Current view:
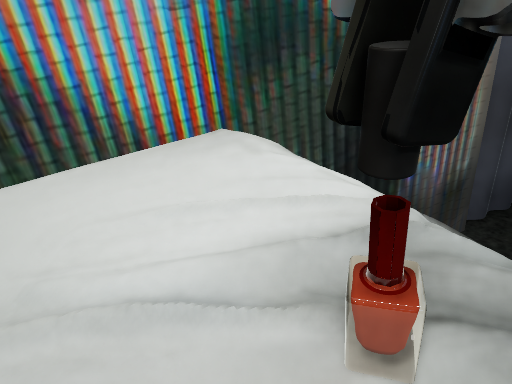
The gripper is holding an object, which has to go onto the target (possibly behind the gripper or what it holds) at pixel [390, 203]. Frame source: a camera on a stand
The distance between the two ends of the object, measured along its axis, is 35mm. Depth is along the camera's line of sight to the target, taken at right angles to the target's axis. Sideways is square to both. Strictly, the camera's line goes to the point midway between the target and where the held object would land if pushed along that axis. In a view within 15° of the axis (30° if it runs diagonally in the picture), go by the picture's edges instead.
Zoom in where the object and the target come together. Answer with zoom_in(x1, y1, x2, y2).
zoom_in(202, 10, 512, 320)
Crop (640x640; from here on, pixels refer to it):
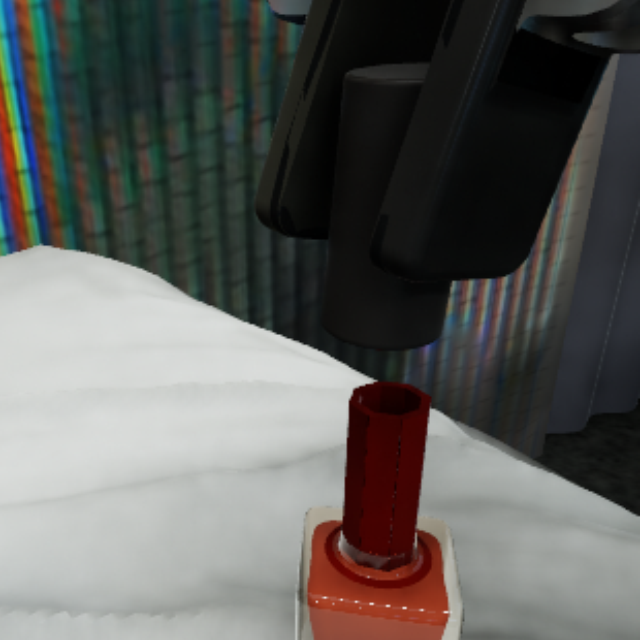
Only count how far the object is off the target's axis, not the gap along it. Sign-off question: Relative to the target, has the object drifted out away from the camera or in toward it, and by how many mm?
In toward the camera, 4.9 mm
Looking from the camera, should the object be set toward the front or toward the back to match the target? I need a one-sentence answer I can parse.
It should be set toward the back.
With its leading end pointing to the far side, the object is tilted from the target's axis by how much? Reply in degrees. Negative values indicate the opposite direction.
1
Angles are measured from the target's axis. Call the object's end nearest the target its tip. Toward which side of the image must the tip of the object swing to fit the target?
Right
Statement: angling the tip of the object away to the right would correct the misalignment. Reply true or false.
true
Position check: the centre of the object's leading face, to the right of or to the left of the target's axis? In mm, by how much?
2.3 mm left
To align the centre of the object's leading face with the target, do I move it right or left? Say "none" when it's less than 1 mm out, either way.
right
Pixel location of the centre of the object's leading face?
(379, 325)
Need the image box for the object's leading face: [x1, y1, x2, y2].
[320, 302, 442, 351]
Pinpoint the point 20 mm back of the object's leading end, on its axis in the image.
(399, 189)
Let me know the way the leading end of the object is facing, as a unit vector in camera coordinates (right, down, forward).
[0.06, 0.87, 0.49]
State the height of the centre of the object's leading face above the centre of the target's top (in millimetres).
15.2
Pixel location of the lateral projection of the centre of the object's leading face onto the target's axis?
(397, 312)
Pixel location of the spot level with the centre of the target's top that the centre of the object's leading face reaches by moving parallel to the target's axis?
(373, 413)
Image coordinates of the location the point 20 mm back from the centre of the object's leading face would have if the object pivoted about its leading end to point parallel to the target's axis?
(389, 188)
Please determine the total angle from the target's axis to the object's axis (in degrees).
4
